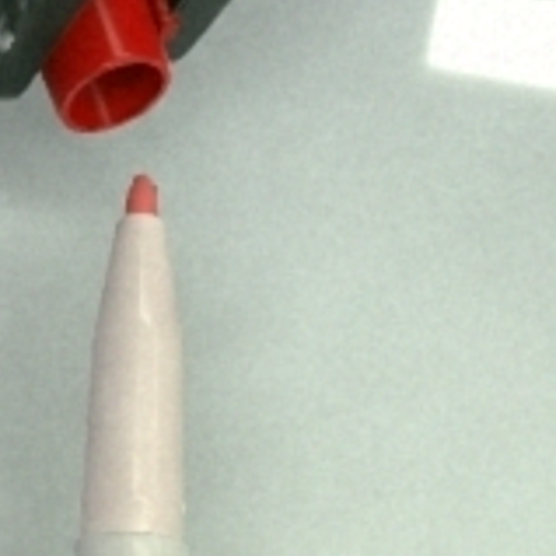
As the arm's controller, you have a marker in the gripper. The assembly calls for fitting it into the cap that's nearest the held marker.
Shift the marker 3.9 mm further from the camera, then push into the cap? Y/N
No. That move goes the wrong way. Tilt the marker's rear end 22° to the right, pivoting on its leading end. Shift the marker 3.9 mm nearer to the camera. Then guide it straight in.
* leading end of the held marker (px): (143, 175)
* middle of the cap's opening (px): (115, 96)
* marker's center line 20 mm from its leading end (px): (135, 400)
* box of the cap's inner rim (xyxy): [67, 62, 163, 127]
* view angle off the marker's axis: 66°
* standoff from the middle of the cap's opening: 5.6 mm
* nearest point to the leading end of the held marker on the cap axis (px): (138, 155)
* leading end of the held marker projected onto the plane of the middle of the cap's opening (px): (121, 118)
